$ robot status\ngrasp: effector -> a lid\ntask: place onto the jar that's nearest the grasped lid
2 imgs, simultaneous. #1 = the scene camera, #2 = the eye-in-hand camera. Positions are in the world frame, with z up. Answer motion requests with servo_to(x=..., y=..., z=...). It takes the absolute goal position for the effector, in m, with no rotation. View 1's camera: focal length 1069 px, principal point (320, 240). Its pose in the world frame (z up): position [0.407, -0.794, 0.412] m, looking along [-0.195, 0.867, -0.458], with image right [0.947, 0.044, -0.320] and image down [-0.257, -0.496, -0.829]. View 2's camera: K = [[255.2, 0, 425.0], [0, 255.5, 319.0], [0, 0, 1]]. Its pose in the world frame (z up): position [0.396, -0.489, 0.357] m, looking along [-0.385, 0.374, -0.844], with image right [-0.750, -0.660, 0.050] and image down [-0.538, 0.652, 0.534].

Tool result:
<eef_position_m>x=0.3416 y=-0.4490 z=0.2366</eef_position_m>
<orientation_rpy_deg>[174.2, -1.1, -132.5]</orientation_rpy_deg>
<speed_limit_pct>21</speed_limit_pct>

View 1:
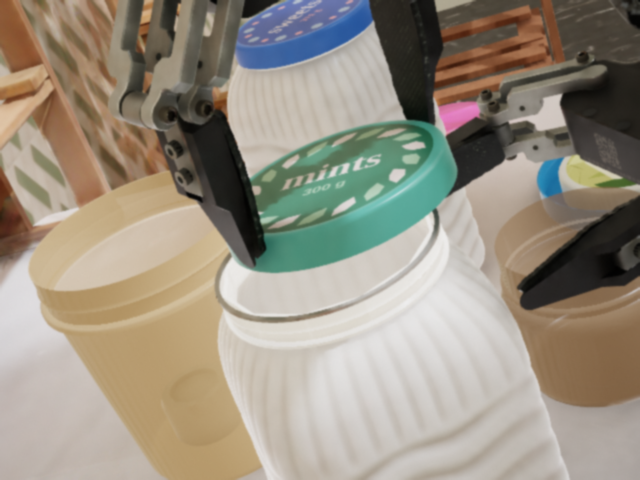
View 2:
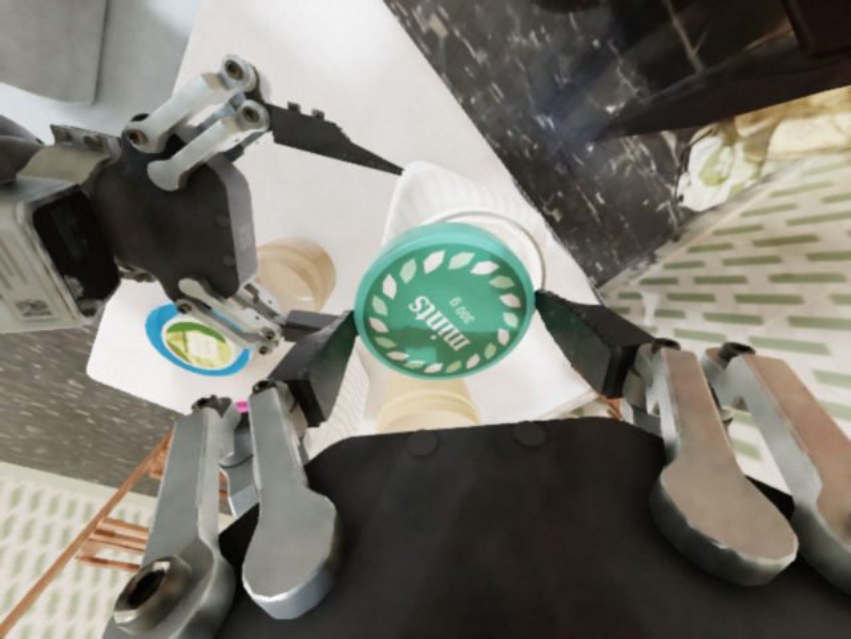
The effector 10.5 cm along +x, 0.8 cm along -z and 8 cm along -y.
servo_to(x=0.4466, y=-0.5290, z=0.2286)
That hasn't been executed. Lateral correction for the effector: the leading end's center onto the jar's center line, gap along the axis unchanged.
servo_to(x=0.3328, y=-0.4612, z=0.2366)
